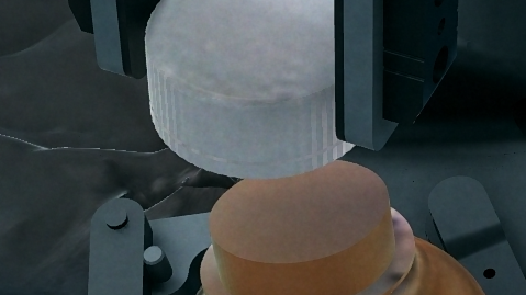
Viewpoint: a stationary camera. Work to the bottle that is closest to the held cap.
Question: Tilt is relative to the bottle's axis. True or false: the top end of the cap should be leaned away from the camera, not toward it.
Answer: True
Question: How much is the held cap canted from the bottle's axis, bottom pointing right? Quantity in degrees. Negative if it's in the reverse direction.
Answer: -6.5
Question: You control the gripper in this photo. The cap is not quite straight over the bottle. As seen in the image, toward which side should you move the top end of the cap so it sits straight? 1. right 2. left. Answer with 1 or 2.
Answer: 2
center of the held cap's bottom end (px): (263, 103)
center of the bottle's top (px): (298, 209)
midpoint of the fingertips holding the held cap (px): (259, 53)
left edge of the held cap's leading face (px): (150, 115)
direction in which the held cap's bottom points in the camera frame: [0.07, 0.74, 0.67]
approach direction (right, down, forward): [0.19, 0.83, 0.52]
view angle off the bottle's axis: 56.4°
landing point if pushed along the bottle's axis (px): (285, 213)
